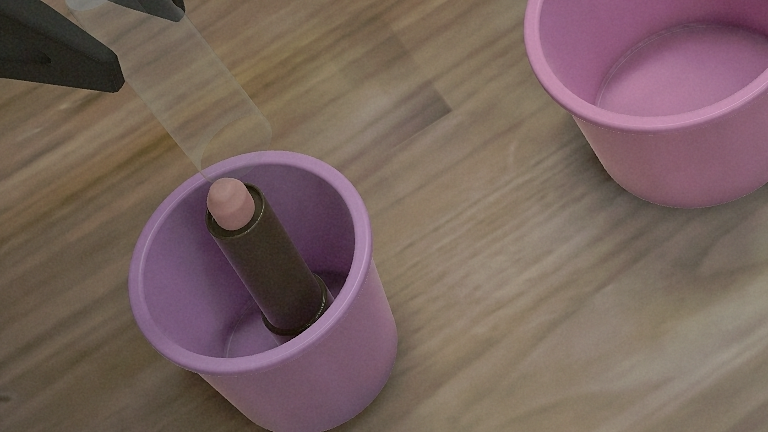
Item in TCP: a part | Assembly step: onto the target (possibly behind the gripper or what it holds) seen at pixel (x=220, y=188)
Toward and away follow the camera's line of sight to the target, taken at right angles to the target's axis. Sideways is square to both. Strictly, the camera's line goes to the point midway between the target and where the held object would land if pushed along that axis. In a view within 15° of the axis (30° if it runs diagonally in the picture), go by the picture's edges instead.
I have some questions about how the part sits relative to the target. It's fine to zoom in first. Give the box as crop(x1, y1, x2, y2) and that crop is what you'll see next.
crop(170, 40, 360, 230)
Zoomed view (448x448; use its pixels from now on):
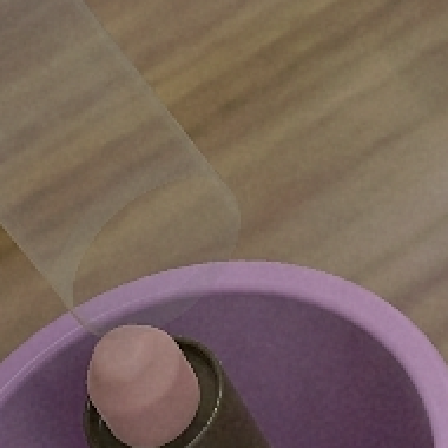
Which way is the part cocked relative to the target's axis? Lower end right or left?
Right
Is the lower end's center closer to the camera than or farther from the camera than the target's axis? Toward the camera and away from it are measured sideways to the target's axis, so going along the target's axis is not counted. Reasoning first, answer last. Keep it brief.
Lower end at (155, 257), target at (119, 349)
Gap along the axis ≈ 6.6 mm
Pushed straight on, it lands at (178, 292)
Its miss has a component of 15.2 px farther from the camera
Scale that way ≈ 7.73 px/mm
Offset = 15.2 / 7.73 = 2.0 mm
Answer: Farther
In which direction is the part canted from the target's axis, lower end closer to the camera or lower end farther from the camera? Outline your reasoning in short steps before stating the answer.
Lower end at (155, 257)
20 mm back along its center line: (52, 130)
If it were straight, that would be at (83, 143)
The difference has a component of 31.7 px farther from the camera
At about 7.8 px/mm, that's 31.7 / 7.8 = 4.1 mm
Its rear end leans asin(4.1 / 20) = 12° that way, so its lower end points closer to the camera
Answer: Closer
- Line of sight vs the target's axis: 39°
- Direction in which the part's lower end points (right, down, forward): [0.45, 0.59, 0.67]
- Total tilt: 13°
